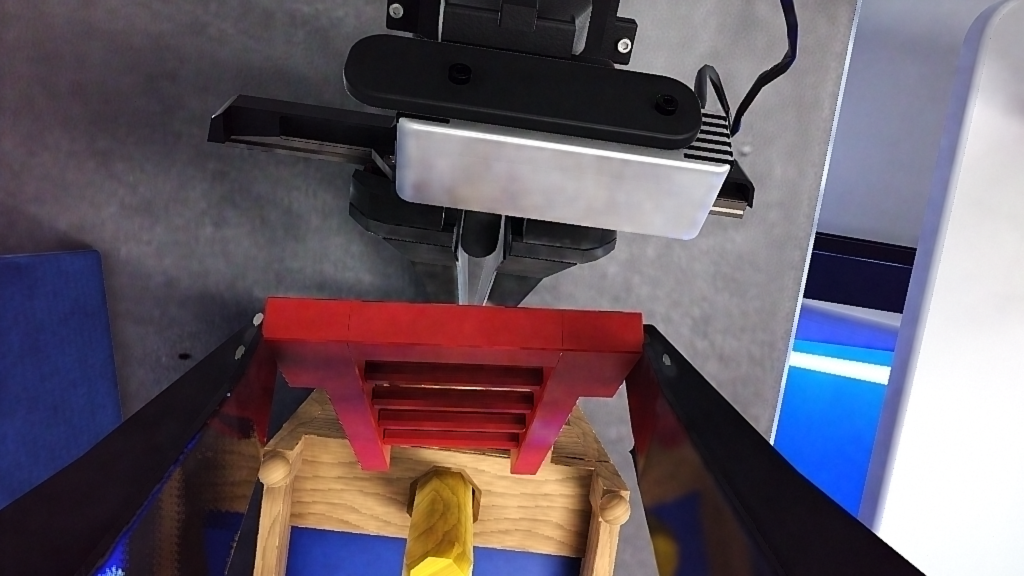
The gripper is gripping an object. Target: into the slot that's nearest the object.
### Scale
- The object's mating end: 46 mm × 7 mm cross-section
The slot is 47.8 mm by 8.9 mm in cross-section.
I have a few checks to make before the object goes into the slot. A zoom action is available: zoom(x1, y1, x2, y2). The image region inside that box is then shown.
zoom(280, 166, 690, 576)
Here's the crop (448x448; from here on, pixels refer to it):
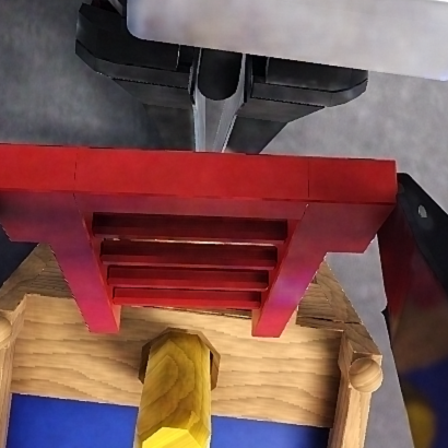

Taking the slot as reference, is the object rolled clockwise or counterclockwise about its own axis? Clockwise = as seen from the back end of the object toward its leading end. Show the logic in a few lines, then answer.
Across its leading end, its midline runs from [97, 322] to [273, 327]
Matched to the slot, that would run from [98, 314] to [273, 335]
So it's rolled about 5° counterclockwise
So: Counterclockwise

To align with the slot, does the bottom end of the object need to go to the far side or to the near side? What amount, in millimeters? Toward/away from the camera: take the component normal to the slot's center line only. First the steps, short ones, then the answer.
Leading end at [186, 324], slot at [189, 294]
Gap along the axis ≈ 26.4 mm
Pushed straight in, it lands at [188, 295]
Its miss has a component of 0.3 px to the far side
Scale that way ≈ 3.5 px/mm
Offset = 0.3 / 3.5 = 0.1 mm
So: Near side, 0.1 mm

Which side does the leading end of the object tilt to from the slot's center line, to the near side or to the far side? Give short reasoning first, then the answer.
Leading end at [186, 324]
50 mm back along its center line: [188, 271]
If it were straight, that would be at [180, 408]
The difference has a component of 126.0 px to the near side
At about 5.08 px/mm, that's 126.0 / 5.08 = 24.8 mm
Its back end leans asin(24.8 / 50) = 30° that way, so its leading end points to the far side
So: Far side
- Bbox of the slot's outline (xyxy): [98, 267, 278, 321]
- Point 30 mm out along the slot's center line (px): [187, 329]
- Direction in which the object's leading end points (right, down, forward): [-0.08, 0.42, 0.91]
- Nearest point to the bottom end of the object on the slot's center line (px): [187, 324]
